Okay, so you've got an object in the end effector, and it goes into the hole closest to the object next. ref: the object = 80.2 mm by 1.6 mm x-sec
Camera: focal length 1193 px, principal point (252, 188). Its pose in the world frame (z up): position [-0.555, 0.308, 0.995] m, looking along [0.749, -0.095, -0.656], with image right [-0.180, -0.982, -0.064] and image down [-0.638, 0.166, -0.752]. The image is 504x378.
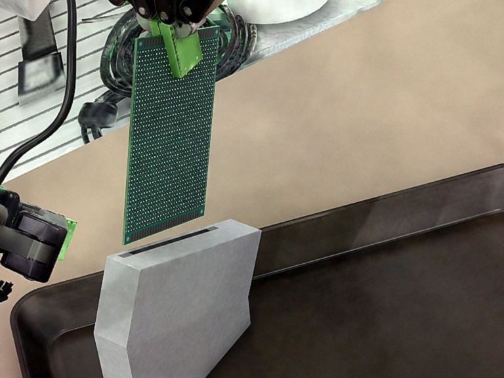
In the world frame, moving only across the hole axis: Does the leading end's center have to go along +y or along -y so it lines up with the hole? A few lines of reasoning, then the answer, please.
Move right ≈ 5.2 mm, along [-0.25, -0.94, -0.24]
Move farther from the camera ≈ -4.2 mm, along [0.90, -0.13, -0.43]
y: 5.2 × -0.94 + -4.2 × -0.13 = -4.3 mm
Final answer: -y
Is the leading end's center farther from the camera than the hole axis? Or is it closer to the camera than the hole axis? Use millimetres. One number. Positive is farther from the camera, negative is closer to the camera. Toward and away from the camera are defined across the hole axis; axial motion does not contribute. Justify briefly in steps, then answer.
Leading end at (164, 229), hole at (171, 241)
Gap along the axis ≈ 5.0 mm
Pushed straight in, it lands at (163, 237)
Its miss has a component of 2.2 px farther from the camera
Scale that way ≈ 0.53 px/mm
Offset = 2.2 / 0.53 = 4.2 mm
Final answer: 4.2
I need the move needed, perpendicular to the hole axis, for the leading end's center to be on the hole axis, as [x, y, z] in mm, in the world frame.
[-5.1, -4.4, 0.6]
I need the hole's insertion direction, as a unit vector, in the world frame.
[-0.37, 0.32, -0.87]
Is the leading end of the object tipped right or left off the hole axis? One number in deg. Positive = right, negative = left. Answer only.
6
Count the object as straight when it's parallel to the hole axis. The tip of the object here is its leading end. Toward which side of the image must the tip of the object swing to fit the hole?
Left
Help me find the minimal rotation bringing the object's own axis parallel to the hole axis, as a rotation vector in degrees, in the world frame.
[5, 0, -2]
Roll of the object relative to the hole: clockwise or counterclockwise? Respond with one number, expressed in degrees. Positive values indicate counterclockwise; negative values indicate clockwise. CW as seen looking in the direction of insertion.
-2
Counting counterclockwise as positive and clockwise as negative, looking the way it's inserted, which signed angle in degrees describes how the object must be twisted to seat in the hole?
2°
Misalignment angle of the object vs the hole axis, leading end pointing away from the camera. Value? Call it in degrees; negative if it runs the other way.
1
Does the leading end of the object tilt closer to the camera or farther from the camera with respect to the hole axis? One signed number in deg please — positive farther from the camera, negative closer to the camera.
1
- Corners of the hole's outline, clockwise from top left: (128, 252), (206, 228), (210, 230), (133, 254)
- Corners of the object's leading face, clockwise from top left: (121, 244), (202, 214), (204, 215), (124, 245)
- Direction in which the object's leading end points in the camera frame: [-0.09, 0.95, 0.29]
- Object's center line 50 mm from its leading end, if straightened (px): (179, 150)
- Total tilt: 6°
